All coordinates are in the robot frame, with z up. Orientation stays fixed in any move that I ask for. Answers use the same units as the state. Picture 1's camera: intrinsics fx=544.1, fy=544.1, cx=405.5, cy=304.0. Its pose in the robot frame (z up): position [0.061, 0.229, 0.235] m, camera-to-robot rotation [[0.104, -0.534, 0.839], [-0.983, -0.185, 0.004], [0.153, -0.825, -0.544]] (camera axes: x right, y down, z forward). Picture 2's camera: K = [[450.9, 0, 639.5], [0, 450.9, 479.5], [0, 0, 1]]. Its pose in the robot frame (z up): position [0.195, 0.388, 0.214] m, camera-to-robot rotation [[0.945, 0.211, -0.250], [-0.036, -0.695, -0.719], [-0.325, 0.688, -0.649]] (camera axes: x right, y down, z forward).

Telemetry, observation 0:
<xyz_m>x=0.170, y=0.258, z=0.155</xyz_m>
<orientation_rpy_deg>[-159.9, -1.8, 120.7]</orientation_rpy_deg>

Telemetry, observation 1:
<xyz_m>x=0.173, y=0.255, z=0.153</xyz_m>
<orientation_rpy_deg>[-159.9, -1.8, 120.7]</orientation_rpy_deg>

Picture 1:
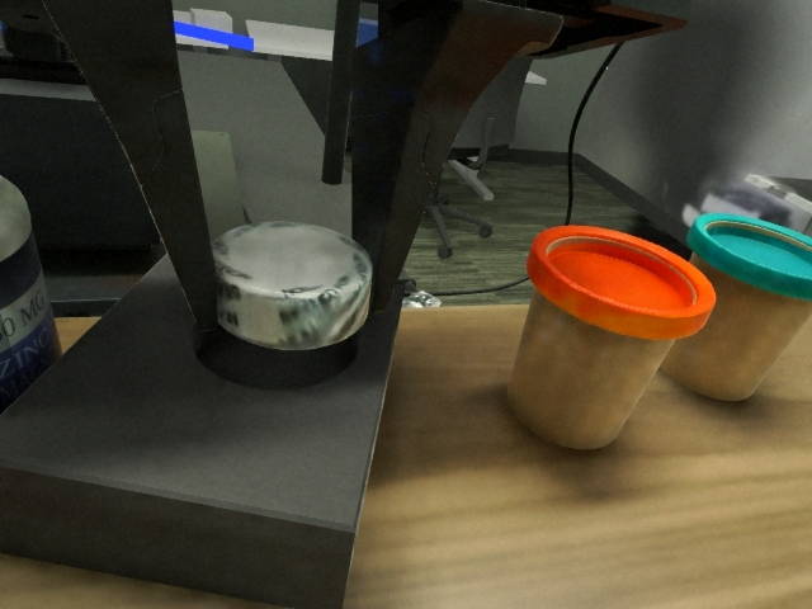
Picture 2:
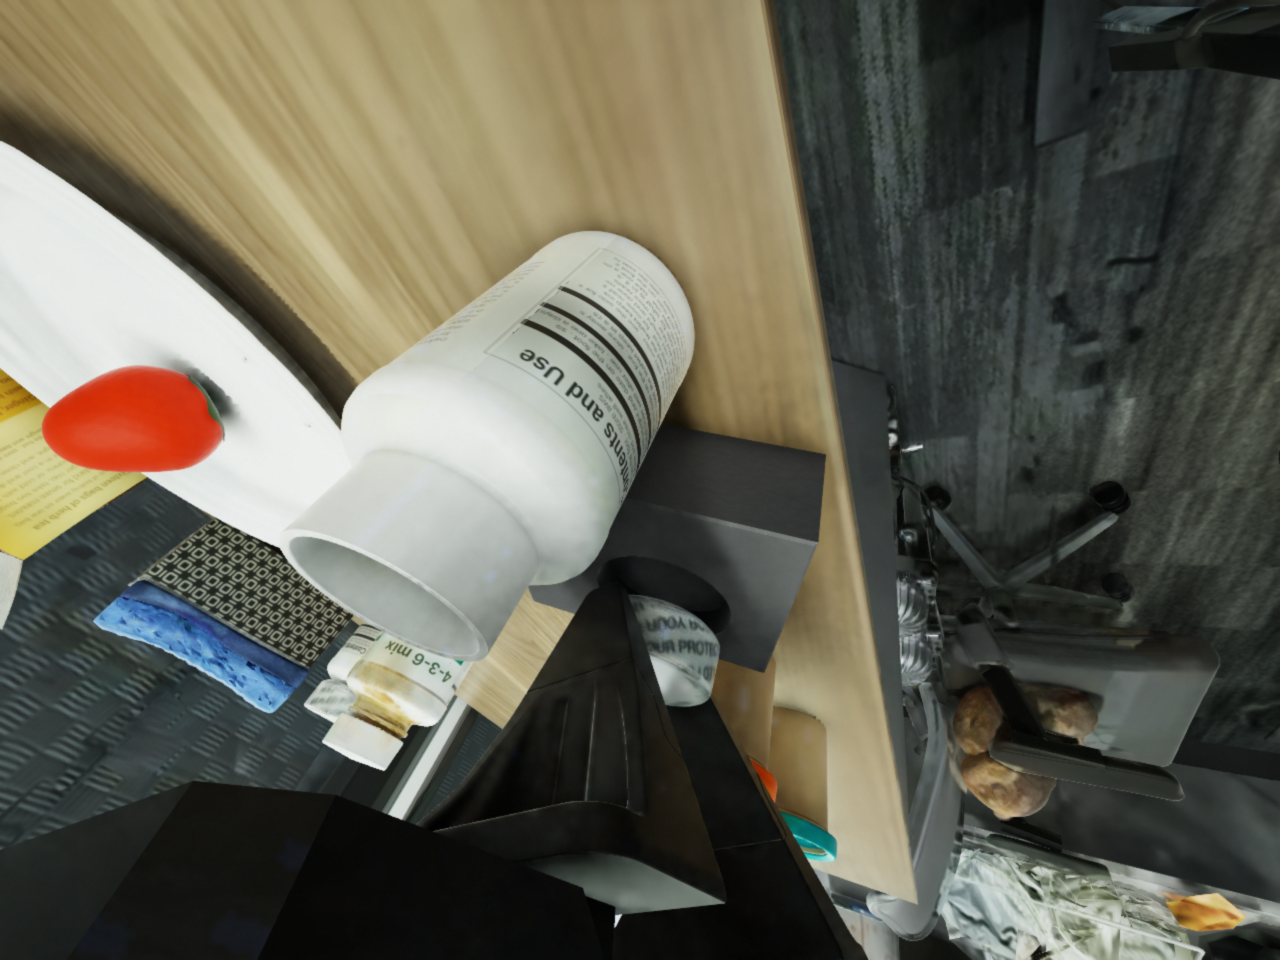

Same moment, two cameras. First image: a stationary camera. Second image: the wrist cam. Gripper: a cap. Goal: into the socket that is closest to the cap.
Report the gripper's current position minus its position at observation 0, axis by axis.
x=0.003, y=-0.003, z=-0.002
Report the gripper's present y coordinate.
0.255 m
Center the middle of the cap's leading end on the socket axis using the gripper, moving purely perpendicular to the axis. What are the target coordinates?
x=0.172, y=0.258, z=0.153
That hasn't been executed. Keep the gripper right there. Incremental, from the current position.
x=0.000, y=0.000, z=0.000
